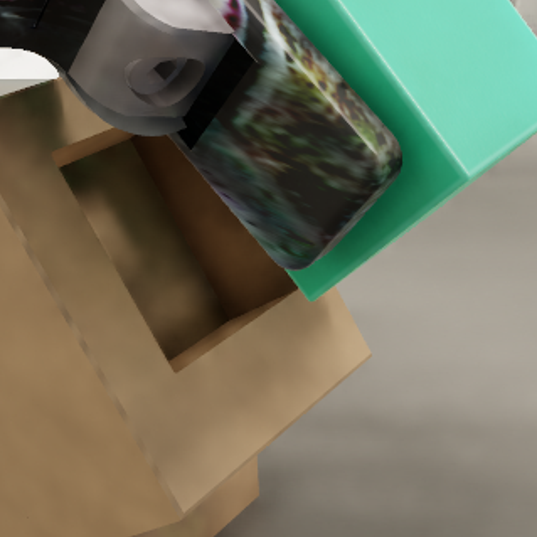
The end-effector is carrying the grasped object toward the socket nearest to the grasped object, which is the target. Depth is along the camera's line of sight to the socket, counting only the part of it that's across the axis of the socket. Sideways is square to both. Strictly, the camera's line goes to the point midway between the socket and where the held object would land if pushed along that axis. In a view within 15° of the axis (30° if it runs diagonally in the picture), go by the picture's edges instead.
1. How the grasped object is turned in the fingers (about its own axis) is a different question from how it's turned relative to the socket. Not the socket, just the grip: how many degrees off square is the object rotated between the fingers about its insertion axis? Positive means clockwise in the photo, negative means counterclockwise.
-2°
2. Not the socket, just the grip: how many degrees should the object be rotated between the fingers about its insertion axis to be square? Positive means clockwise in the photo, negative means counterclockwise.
2°
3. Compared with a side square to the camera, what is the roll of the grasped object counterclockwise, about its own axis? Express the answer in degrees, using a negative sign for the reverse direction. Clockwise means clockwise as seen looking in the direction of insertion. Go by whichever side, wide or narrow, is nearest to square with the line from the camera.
-8
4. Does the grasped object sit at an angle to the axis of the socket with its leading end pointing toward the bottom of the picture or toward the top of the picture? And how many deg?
11° down
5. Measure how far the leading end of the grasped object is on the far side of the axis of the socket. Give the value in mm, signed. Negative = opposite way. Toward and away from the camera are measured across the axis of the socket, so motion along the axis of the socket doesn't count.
14
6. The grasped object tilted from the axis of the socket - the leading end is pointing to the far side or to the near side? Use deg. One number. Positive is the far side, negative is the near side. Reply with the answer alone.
6
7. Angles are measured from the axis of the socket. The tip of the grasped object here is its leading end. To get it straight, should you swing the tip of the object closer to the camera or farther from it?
closer
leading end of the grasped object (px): (304, 167)
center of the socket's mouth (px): (186, 226)
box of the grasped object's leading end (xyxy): [162, 47, 427, 304]
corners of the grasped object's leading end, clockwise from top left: (162, 110), (299, 47), (427, 217), (309, 304)
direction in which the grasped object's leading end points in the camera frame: [-0.57, 0.40, 0.72]
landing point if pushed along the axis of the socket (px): (238, 204)
